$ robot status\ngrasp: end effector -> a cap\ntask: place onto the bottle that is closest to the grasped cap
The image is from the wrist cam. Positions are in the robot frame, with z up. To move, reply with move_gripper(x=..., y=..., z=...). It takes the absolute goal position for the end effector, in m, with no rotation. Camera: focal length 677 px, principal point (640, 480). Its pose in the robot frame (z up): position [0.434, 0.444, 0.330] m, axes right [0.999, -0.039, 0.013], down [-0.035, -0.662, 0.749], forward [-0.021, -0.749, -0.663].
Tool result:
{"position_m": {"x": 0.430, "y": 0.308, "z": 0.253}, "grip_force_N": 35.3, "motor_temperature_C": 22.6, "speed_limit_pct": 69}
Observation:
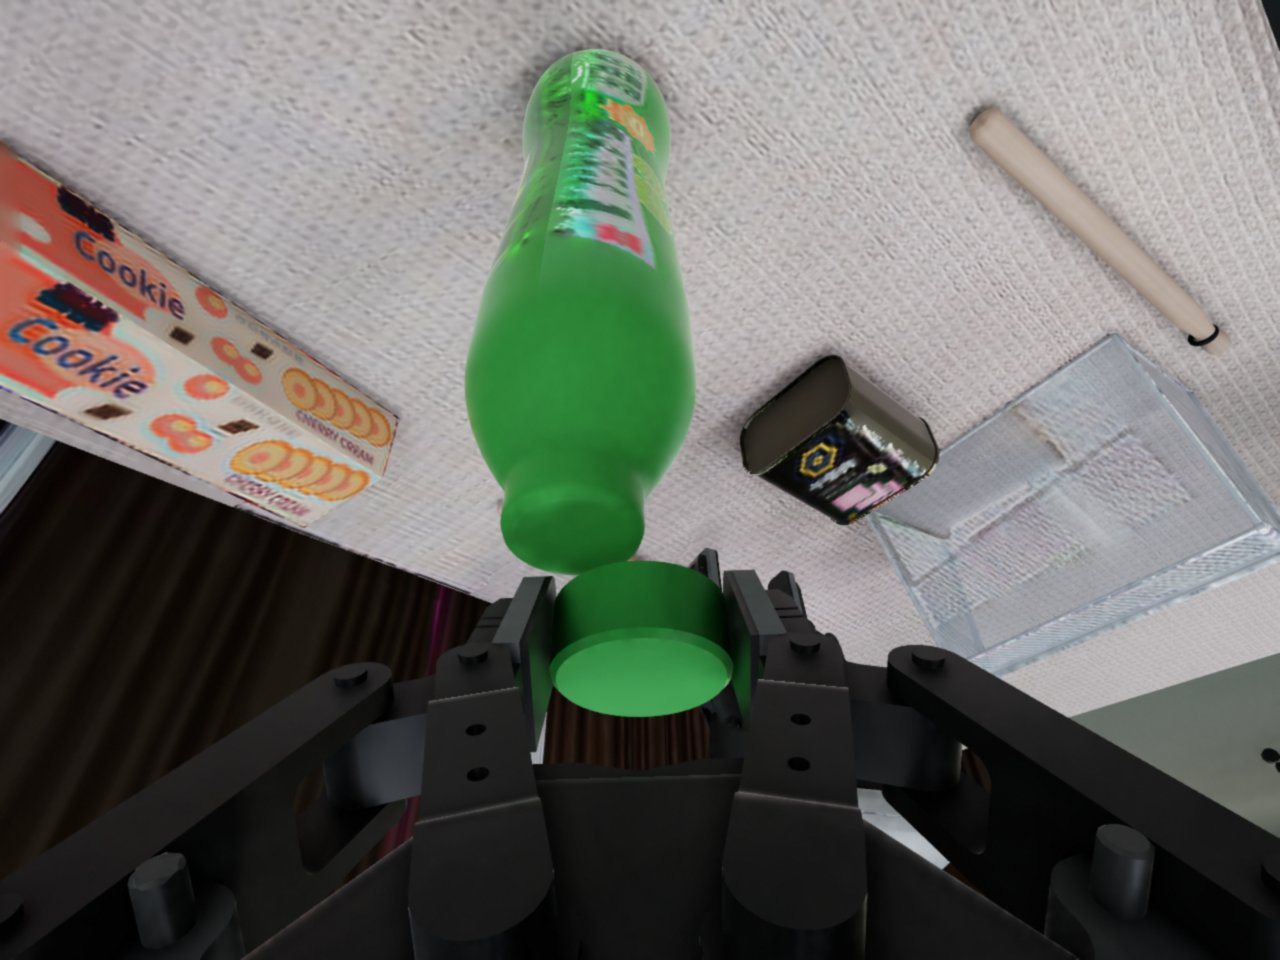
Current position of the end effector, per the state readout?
{"x": 0.430, "y": 0.308, "z": 0.253}
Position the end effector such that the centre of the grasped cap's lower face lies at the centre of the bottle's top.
move_gripper(x=0.415, y=0.320, z=0.240)
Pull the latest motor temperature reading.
22.6 C
